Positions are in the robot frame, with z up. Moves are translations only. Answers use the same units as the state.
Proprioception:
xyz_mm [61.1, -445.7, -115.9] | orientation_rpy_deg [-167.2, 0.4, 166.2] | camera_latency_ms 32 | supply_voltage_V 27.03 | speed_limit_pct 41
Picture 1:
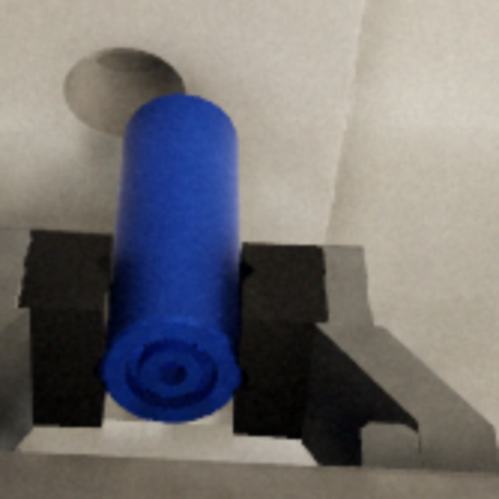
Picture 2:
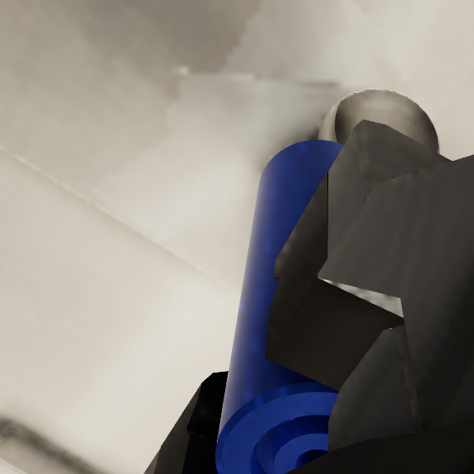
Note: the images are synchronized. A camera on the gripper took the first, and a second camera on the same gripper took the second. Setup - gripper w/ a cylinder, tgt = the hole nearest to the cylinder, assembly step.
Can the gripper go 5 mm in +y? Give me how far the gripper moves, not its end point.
[0.0, 5.0, 0.0]
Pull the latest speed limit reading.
41%
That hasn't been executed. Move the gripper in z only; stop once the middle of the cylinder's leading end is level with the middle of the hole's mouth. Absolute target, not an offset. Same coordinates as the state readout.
[61.1, -445.7, -120.7]
